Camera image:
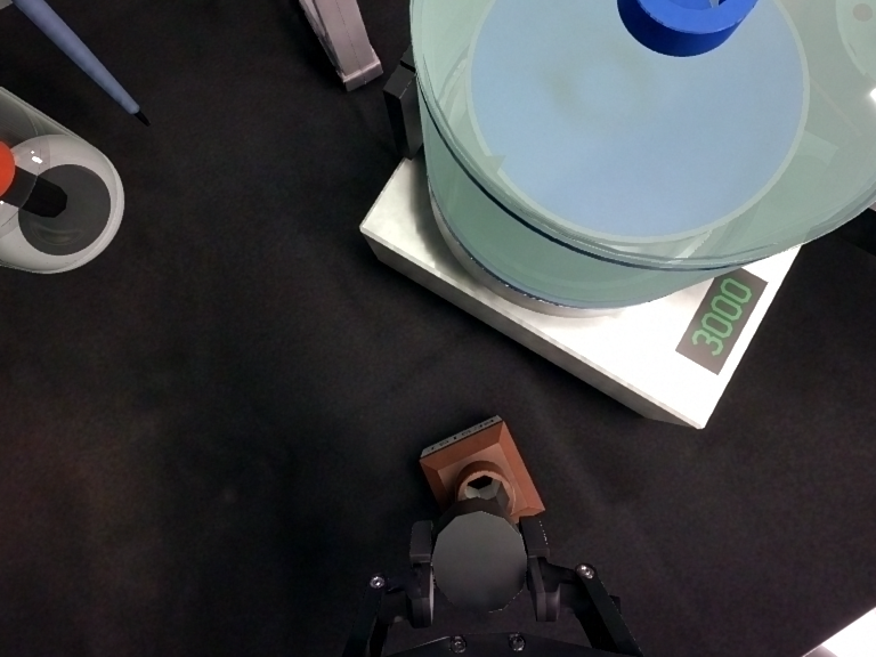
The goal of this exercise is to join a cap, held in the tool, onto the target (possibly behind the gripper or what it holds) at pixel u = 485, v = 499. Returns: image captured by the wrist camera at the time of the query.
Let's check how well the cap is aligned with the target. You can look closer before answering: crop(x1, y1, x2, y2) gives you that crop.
crop(390, 450, 590, 650)
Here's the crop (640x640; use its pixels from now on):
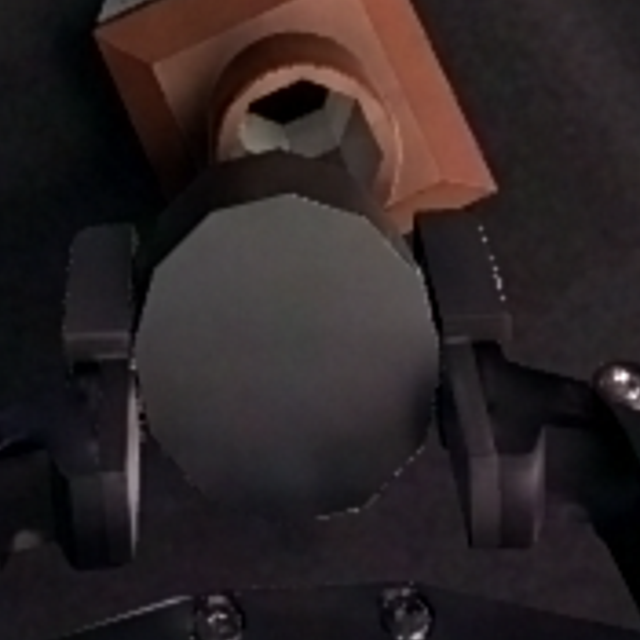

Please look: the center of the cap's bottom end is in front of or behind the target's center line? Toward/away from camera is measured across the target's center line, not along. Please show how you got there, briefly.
Leading end at (276, 291), target at (306, 157)
Gap along the axis ≈ 5.8 mm
Pushed straight on, it lands at (274, 274)
Its miss has a component of 108.2 px away from the viewer
Scale that way ≈ 7.88 px/mm
Offset = 108.2 / 7.88 = 13.7 mm
=> behind

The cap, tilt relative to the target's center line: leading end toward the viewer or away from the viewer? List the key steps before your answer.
If it were straight, the cap would be seen about 20° from end-on
It's seen about 18° from end-on
Its tail end leans 20 - 18 = 2° toward the viewer, so its leading end points away from the viewer
=> away
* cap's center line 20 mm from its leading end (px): (285, 350)
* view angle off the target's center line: 16 degrees
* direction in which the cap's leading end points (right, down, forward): [0.04, 0.16, 0.99]
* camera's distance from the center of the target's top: 19.8 cm
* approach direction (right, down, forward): [0.03, 0.11, 0.99]
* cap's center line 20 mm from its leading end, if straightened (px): (287, 358)
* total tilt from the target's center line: 3 degrees
